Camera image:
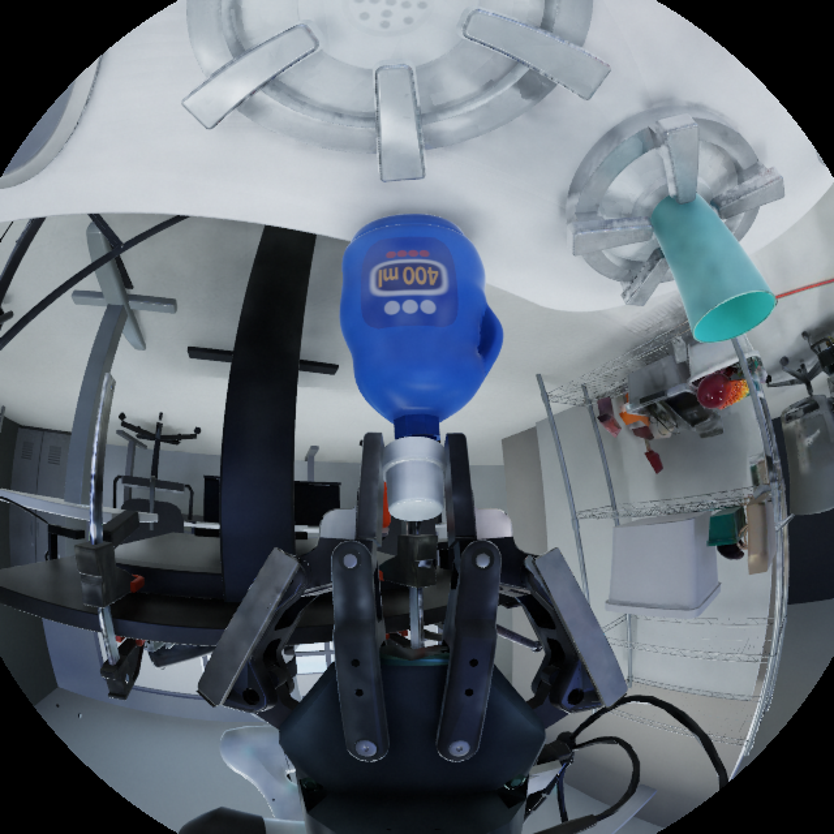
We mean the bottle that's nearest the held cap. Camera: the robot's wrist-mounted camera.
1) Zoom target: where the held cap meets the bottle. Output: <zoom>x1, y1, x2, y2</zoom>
<zoom>320, 380, 470, 530</zoom>
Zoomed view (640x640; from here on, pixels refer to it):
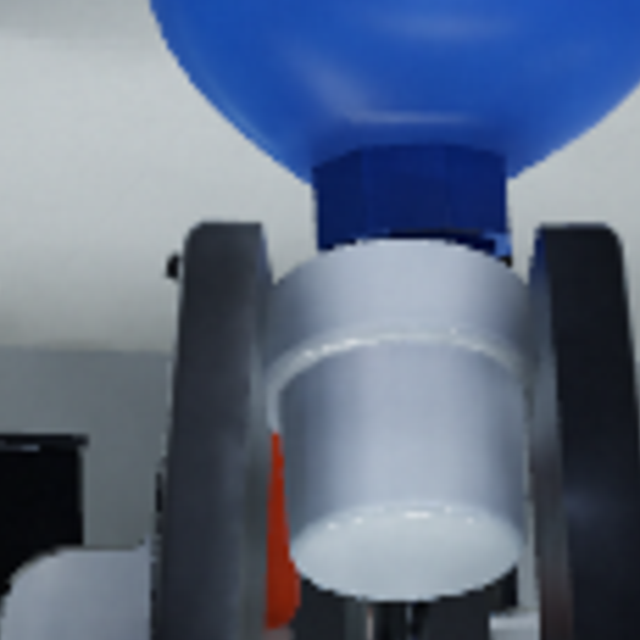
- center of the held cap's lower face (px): (398, 318)
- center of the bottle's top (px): (415, 252)
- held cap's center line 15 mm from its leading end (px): (405, 466)
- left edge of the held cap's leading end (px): (259, 324)
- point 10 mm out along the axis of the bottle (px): (420, 355)
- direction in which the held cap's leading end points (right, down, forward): [-0.05, -0.76, 0.64]
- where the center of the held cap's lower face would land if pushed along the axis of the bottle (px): (394, 234)
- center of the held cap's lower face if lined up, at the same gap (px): (419, 331)
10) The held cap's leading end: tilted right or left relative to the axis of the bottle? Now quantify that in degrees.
0°
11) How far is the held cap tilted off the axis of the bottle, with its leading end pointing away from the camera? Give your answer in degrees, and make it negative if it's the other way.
23
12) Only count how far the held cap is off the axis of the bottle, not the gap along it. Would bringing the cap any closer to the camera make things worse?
Yes
